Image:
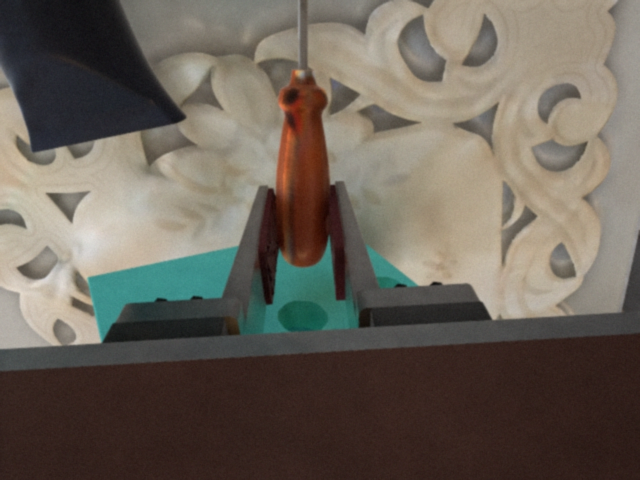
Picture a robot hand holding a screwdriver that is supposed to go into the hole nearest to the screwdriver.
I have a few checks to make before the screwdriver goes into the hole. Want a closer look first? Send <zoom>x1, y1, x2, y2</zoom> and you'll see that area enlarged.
<zoom>10, 60, 400, 450</zoom>
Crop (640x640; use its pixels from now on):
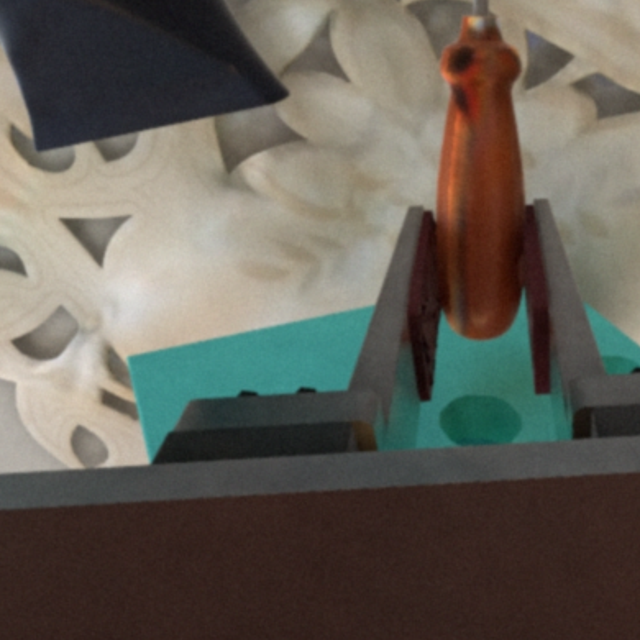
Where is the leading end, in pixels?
(480, 333)
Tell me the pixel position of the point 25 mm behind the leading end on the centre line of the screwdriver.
(480, 233)
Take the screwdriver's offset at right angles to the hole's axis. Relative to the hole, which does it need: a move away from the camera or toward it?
away
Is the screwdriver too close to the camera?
Yes.
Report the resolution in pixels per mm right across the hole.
3.8
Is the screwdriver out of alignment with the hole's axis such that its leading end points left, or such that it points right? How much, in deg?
5° right
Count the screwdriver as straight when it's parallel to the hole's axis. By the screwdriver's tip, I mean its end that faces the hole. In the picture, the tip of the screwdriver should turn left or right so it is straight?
left
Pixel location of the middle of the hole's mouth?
(480, 420)
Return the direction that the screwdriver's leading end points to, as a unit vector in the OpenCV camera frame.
[-0.02, 0.92, 0.40]
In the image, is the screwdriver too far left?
Yes
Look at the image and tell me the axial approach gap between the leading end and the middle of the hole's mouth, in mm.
29
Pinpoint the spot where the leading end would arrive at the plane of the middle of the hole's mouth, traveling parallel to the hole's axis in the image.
(472, 426)
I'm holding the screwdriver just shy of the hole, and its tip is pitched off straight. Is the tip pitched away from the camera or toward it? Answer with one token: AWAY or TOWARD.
TOWARD
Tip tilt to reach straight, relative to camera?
6° away from the camera.
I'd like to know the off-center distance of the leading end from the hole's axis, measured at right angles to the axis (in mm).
3
